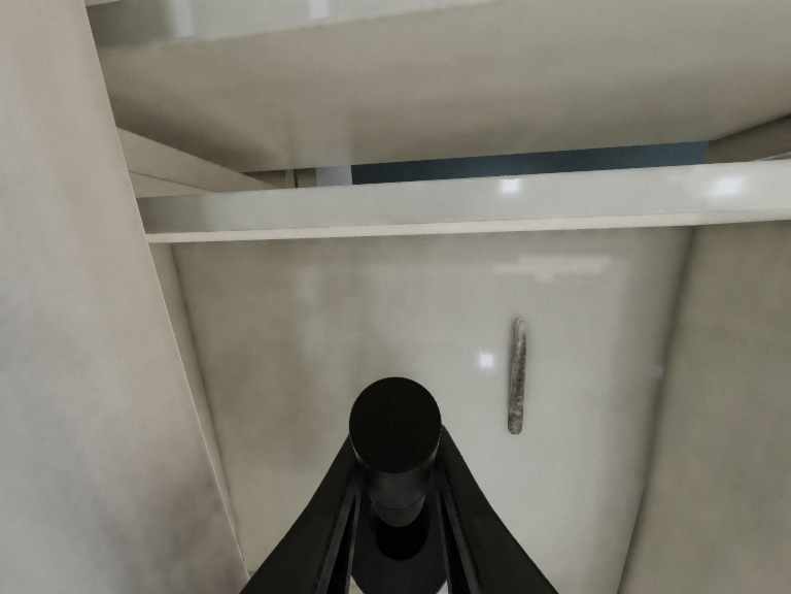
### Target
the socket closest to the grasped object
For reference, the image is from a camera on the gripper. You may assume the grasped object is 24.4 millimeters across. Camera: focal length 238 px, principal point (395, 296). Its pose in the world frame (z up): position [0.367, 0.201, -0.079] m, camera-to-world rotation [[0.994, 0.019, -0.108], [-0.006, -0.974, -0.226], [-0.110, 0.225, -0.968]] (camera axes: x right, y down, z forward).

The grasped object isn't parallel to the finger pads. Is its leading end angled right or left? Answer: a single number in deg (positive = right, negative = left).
0

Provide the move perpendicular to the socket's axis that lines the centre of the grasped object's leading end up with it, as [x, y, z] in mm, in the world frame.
[1.3, -3.1, 7.0]

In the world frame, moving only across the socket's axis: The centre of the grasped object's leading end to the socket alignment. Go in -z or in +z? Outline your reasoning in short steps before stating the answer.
Move right ≈ 0.6 mm, along [1.00, 0.02, -0.10]
Move down in the image ≈ 7.8 mm, along [0.10, -0.41, 0.91]
z: 0.6 × -0.1 + 7.8 × 0.91 = 7.0 mm
Answer: +z

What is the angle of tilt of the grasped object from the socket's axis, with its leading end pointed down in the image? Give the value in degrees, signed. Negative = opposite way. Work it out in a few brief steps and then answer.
Leading end at (397, 490)
50 mm back along its center line: (396, 450)
If it were straight, that would be at (393, 444)
The difference has a component of 6.3 px down in the image
At about 3.34 px/mm, that's 6.3 / 3.34 = 1.9 mm
Its back end leans asin(1.9 / 50) = 2° that way, so its leading end points up in the image
Answer: -2

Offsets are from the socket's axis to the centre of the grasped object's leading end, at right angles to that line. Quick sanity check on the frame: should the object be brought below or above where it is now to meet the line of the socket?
Below

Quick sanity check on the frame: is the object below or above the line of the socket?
Above

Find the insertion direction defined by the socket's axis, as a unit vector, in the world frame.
[-0.02, -0.91, -0.41]
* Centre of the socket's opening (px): (399, 515)
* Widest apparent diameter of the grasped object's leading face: 68 px
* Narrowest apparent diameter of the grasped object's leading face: 53 px
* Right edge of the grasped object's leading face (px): (424, 490)
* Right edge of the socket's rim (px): (429, 515)
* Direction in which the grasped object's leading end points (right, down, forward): [0.02, 0.77, 0.63]

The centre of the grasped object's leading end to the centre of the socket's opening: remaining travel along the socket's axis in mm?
Can't tell exactly from nearly end-on: roughly 0 to 10 mm. A side view would settle it.
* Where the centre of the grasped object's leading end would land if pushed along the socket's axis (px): (398, 493)
